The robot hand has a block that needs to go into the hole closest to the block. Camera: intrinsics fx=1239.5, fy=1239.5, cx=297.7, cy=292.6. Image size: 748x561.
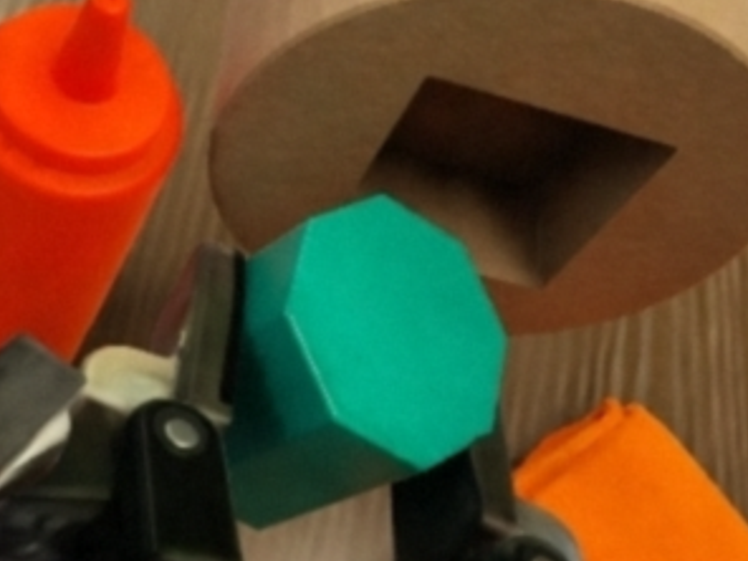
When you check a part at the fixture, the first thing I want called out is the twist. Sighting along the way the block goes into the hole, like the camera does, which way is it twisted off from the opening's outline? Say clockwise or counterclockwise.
clockwise

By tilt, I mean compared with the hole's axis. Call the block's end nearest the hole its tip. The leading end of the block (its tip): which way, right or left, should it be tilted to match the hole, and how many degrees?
Left, 7°

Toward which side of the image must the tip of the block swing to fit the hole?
Left

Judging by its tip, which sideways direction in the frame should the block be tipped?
Left

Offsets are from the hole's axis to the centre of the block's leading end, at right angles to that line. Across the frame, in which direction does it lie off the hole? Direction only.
left

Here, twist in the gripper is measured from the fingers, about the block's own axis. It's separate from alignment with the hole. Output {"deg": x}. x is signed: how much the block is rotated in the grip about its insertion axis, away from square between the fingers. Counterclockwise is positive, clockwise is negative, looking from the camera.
{"deg": -12}

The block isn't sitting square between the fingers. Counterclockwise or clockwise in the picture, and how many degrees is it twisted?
Clockwise, 12°
